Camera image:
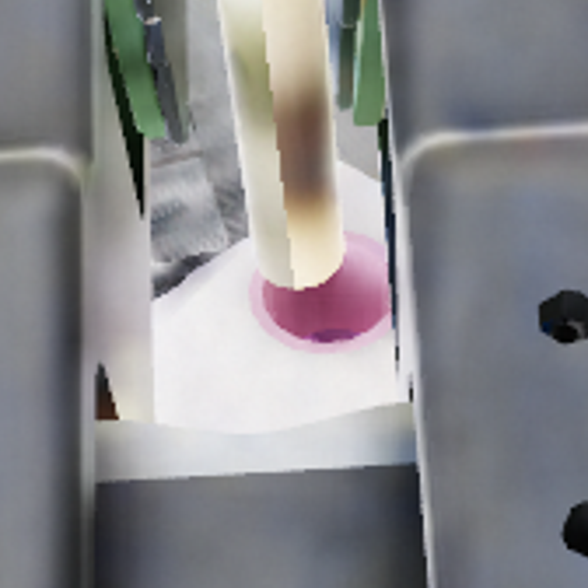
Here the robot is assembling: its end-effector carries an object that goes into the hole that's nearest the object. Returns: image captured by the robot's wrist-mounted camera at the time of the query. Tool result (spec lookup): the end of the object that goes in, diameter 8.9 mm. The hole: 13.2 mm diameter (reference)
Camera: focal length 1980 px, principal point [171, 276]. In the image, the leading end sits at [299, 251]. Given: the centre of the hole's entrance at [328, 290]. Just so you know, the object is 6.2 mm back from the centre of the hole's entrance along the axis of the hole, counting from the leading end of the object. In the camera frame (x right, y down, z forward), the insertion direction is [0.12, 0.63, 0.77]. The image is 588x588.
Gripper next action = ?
Swing the object's tail end 4 degrees further from the camera, pivoting on its leading end. Move the object 2.5 mm to the right. Then guide it straight in.
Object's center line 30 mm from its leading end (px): [277, 44]
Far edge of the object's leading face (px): [295, 215]
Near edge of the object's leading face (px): [302, 289]
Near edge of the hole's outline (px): [333, 343]
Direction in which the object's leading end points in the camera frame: [0.11, 0.58, 0.80]
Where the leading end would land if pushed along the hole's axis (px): [303, 291]
